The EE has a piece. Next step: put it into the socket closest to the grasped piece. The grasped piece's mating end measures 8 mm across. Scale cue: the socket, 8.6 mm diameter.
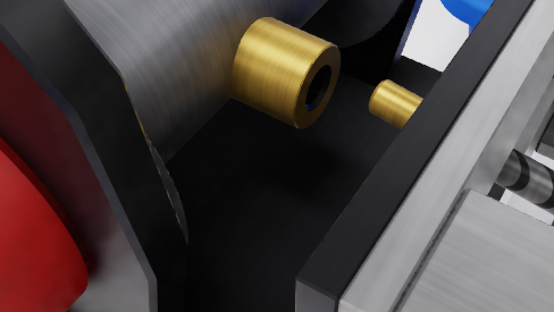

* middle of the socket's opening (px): [318, 87]
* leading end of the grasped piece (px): [376, 94]
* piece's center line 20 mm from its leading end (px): [458, 139]
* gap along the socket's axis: 12.6 mm
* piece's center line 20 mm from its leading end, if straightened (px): [461, 133]
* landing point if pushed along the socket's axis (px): [325, 71]
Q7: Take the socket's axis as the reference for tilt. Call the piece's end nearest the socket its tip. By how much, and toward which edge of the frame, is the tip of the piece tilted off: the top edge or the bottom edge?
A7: 4° toward the top edge
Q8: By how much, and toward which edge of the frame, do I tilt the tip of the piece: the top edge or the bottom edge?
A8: 4° toward the bottom edge
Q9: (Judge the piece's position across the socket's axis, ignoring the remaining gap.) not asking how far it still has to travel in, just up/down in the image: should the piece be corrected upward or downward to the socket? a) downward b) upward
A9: a
